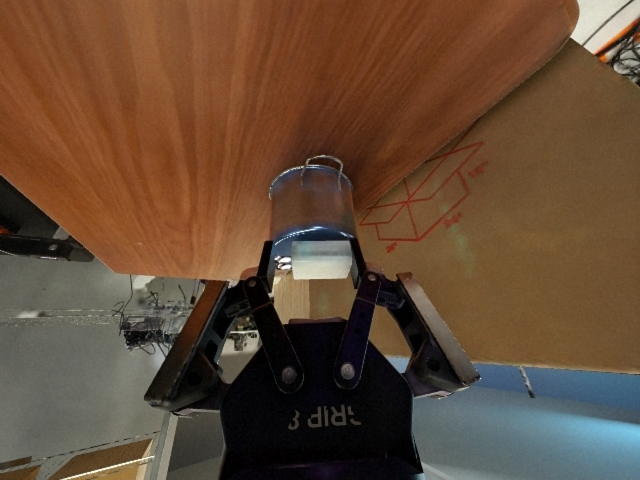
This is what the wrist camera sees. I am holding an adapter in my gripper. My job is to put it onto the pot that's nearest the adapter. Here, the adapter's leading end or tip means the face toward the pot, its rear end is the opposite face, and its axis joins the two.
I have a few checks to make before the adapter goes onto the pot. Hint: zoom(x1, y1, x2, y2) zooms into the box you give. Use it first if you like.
zoom(240, 110, 450, 320)
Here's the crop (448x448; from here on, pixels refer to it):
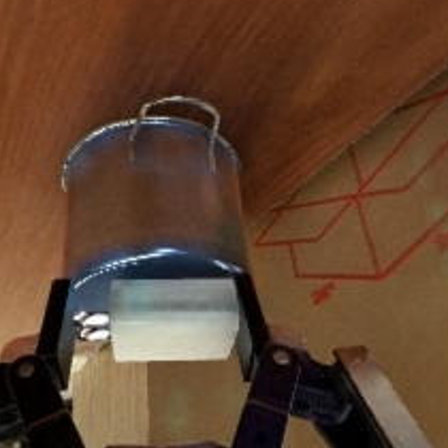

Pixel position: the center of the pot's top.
(160, 302)

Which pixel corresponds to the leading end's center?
(170, 296)

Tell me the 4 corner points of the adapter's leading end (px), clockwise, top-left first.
(112, 276), (232, 275), (220, 313), (117, 315)

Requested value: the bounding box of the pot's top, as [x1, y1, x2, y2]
[66, 258, 250, 333]

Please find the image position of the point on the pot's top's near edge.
(155, 258)

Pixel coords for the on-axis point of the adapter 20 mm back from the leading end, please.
(173, 340)

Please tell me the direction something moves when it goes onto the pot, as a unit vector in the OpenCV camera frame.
[-0.06, -0.89, 0.44]

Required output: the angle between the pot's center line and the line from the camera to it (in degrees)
67°

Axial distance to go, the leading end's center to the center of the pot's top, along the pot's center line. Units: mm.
5.5 mm

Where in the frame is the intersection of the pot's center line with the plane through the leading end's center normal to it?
(160, 313)

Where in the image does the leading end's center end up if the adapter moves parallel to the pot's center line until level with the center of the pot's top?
(170, 285)

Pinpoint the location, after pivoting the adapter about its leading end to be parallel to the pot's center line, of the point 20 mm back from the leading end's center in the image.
(174, 342)

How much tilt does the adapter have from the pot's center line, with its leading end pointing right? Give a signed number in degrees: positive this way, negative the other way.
+1

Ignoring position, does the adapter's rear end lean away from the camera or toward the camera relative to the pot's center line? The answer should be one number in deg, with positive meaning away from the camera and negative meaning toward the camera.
-7

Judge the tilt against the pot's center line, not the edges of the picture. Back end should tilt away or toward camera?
away

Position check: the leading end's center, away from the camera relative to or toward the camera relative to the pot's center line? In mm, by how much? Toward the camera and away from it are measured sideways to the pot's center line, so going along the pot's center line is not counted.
Unclear from this view: probably between 28.0 mm toward and 16.0 mm toward. I'd look again from closer, or from another side.

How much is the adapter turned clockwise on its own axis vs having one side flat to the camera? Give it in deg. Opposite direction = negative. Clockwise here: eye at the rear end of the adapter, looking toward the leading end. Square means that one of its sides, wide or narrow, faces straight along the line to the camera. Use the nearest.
+4
